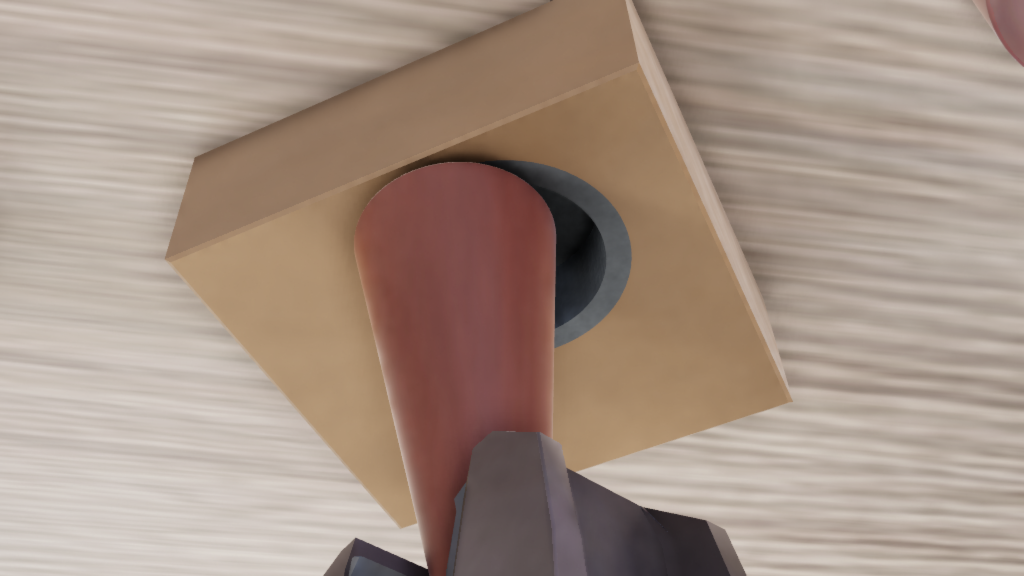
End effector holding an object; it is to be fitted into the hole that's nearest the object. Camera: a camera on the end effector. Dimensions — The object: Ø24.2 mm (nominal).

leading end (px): [455, 241]
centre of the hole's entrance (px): [503, 265]
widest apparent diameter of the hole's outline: 205 px
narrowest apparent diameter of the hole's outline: 157 px
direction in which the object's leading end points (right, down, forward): [-0.10, -0.67, 0.73]
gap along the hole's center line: 0.0013 m
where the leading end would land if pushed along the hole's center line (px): [455, 234]
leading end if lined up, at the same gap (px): [504, 272]
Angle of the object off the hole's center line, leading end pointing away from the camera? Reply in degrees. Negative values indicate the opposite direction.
-1
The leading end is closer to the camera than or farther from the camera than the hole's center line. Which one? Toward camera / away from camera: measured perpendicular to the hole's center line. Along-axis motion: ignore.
closer
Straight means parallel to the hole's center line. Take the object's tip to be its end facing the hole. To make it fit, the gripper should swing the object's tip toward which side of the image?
Right
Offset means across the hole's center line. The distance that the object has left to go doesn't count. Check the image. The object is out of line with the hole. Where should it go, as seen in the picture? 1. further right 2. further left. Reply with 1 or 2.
1
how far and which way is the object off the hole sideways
5.8 mm left
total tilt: 4°
